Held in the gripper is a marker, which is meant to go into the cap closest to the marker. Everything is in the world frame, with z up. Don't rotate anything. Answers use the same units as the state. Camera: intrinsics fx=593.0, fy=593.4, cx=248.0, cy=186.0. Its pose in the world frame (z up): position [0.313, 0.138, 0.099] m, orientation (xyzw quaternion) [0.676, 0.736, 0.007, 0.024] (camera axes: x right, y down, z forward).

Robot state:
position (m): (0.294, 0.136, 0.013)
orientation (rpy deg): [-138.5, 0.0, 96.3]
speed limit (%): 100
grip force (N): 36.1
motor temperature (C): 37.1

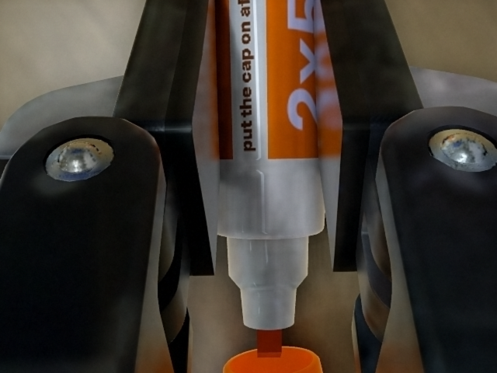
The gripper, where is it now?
(0.294, 0.136, 0.013)
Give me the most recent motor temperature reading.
37.1 C
